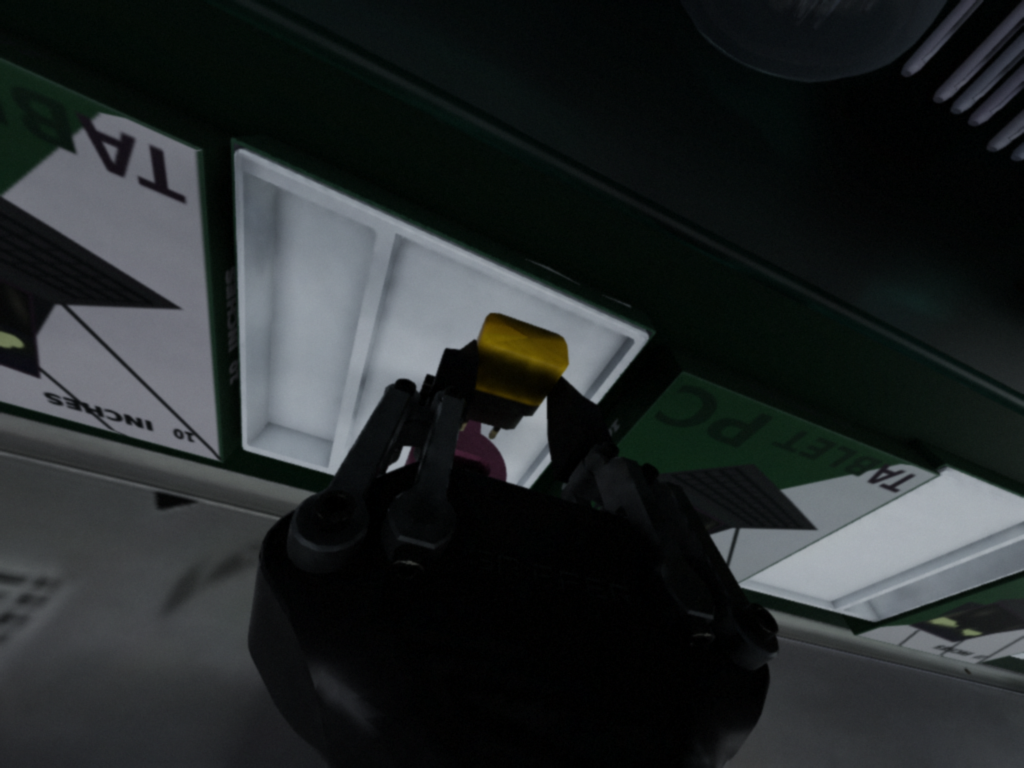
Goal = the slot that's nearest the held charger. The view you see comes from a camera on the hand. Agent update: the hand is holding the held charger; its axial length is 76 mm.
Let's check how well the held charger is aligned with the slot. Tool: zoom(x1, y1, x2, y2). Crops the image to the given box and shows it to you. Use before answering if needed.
zoom(330, 250, 570, 490)
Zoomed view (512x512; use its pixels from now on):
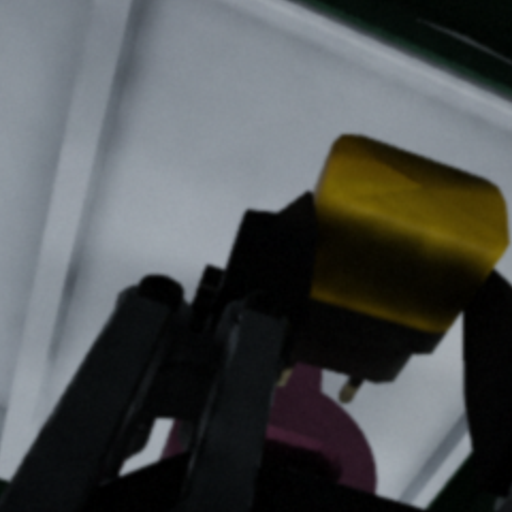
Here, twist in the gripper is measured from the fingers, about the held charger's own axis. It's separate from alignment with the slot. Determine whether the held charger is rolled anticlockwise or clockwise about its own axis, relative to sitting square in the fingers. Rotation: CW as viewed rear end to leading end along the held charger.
anticlockwise
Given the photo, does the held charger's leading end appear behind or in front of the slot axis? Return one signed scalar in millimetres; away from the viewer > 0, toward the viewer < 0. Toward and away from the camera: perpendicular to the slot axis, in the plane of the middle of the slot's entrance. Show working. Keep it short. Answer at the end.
Leading end at (310, 392), slot at (278, 453)
Gap along the axis ≈ 30.5 mm
Pushed straight in, it lands at (274, 460)
Its miss has a component of 8.1 px toward the viewer
Scale that way ≈ 2.76 px/mm
Offset = 8.1 / 2.76 = 2.9 mm
Final answer: -2.9
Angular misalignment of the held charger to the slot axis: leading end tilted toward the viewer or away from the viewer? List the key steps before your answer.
If it were straight, the held charger would be seen about 45° from end-on
It's seen about 37° from end-on
Its rear end leans 45 - 37 = 8° toward the viewer, so its leading end points away from the viewer
Final answer: away
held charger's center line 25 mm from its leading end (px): (340, 337)
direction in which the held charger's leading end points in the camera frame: [-0.36, 0.62, 0.69]
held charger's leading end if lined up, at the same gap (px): (314, 385)
